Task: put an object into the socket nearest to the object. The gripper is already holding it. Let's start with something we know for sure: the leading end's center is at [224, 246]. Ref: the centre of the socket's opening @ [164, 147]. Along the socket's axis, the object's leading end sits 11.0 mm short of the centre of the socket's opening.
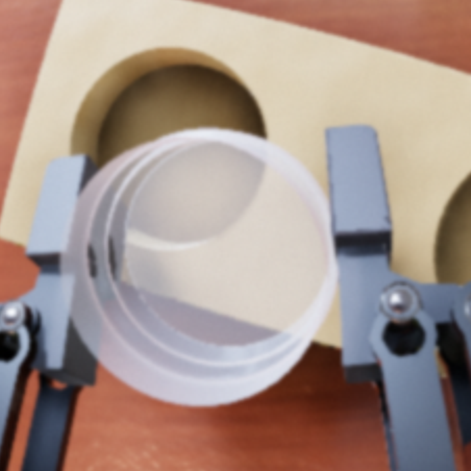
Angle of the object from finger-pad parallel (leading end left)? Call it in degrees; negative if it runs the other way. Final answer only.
1
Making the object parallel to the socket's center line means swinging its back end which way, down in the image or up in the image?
up
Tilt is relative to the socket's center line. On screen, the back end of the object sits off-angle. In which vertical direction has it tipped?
Down
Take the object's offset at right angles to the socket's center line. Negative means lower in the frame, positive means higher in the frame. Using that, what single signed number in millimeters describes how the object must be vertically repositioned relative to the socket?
+17.0 mm
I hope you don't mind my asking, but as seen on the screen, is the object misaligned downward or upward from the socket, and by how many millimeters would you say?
Downward, 17.0 mm
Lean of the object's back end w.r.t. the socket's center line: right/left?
left
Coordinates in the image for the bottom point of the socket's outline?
[164, 250]
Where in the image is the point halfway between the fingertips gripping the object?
[213, 192]
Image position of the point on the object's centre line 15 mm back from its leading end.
[203, 263]
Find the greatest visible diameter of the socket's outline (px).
204
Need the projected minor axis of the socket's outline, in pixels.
195
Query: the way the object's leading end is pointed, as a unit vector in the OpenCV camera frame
[0.19, -0.03, 0.98]
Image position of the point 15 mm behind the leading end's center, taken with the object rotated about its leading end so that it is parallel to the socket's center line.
[208, 256]
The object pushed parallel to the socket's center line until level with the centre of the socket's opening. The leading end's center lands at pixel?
[233, 240]
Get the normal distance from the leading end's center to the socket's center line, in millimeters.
21.3
